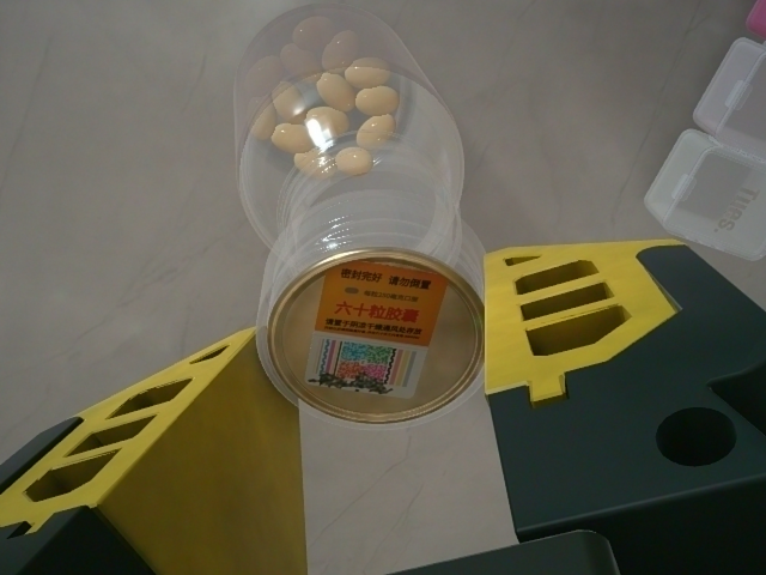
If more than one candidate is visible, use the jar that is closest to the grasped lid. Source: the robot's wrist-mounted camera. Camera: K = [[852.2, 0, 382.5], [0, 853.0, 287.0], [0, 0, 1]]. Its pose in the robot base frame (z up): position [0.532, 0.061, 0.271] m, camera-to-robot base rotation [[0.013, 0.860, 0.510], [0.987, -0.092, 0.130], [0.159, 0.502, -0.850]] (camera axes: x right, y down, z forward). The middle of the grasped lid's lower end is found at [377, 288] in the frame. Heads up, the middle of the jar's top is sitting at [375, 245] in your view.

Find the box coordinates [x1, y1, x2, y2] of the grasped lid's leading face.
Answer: [263, 188, 491, 375]
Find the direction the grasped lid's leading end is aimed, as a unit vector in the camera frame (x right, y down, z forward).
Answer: [-0.02, -0.57, 0.82]
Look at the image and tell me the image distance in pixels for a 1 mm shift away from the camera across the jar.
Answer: 4.7
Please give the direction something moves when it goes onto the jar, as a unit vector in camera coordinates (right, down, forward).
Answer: [-0.16, -0.50, 0.85]
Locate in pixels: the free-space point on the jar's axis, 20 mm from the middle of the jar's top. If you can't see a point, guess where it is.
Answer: [393, 300]
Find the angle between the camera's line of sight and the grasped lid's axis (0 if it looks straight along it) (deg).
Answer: 35.1
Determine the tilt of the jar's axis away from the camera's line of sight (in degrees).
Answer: 29.0
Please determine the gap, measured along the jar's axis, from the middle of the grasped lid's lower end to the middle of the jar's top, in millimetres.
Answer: 16
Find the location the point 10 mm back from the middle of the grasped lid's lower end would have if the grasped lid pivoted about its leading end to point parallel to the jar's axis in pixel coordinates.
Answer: [387, 320]
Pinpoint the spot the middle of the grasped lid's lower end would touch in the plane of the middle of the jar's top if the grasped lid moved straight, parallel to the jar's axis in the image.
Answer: [364, 246]
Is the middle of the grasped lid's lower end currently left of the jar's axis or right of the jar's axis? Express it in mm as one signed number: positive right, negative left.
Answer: -2
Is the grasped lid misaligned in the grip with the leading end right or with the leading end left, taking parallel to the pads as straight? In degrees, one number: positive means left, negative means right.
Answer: +1.4
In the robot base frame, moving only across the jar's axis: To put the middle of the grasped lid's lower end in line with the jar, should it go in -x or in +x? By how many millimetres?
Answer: 0 mm
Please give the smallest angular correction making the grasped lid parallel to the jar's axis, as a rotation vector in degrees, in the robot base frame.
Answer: [-8, -4, 0]
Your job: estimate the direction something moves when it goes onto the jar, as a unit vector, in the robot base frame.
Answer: [0.00, 0.00, -1.00]
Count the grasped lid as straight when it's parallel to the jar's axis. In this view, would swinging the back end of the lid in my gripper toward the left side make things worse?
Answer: Yes
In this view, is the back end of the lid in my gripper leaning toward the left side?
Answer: Yes
